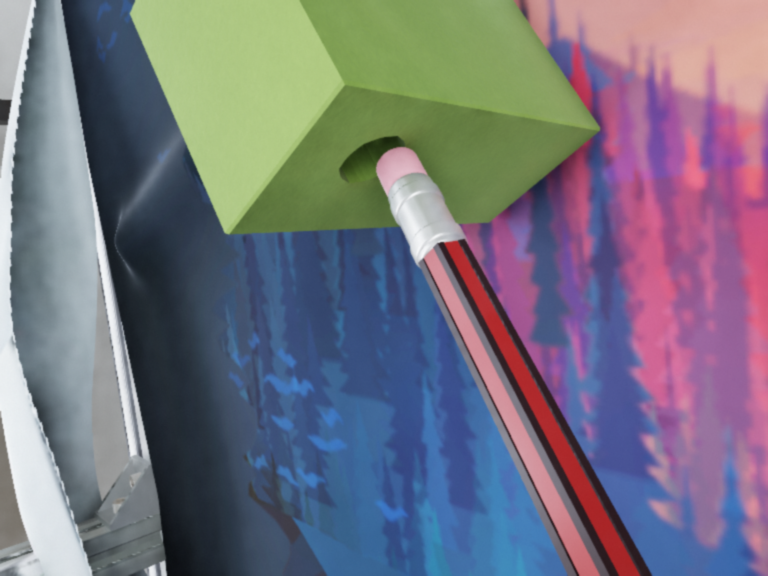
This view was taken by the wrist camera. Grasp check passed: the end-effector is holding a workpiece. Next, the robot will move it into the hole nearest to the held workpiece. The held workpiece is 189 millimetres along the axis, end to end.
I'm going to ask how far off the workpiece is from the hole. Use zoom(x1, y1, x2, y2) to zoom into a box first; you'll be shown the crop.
zoom(260, 90, 520, 350)
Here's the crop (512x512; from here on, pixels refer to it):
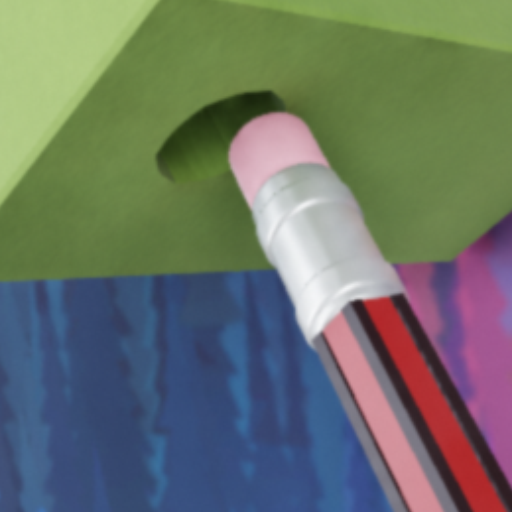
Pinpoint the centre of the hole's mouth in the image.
[222, 138]
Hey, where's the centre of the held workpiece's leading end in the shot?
[266, 142]
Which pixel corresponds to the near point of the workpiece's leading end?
[252, 113]
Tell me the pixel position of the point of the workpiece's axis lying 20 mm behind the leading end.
[354, 312]
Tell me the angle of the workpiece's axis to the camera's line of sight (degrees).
44
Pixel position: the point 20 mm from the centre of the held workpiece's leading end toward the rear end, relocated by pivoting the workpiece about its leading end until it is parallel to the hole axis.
[377, 345]
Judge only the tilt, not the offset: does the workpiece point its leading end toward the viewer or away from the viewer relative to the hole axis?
Away
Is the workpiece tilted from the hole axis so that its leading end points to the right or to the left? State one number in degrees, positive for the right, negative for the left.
1
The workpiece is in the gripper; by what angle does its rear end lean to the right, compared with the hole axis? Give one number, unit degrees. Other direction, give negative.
-1
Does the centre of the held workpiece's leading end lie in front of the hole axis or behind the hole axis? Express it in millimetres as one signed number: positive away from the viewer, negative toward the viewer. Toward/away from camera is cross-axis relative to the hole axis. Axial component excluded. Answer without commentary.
2.7
